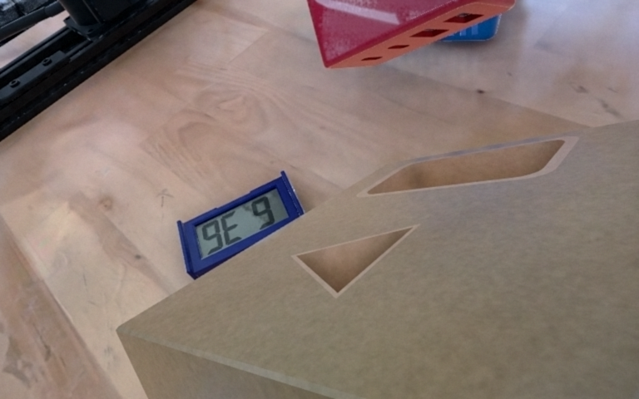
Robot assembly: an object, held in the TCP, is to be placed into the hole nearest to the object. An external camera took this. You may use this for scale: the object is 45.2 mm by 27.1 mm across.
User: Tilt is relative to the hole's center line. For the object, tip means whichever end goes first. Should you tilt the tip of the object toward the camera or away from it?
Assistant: away
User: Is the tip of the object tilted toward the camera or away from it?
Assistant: toward
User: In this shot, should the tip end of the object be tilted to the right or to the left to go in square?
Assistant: It should be tilted to the right.
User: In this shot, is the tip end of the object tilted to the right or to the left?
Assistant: It's tilted to the left.
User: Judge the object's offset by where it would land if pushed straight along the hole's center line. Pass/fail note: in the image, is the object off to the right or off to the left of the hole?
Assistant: Off to the left
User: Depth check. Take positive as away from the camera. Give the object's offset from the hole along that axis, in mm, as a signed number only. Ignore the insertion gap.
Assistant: +3.3
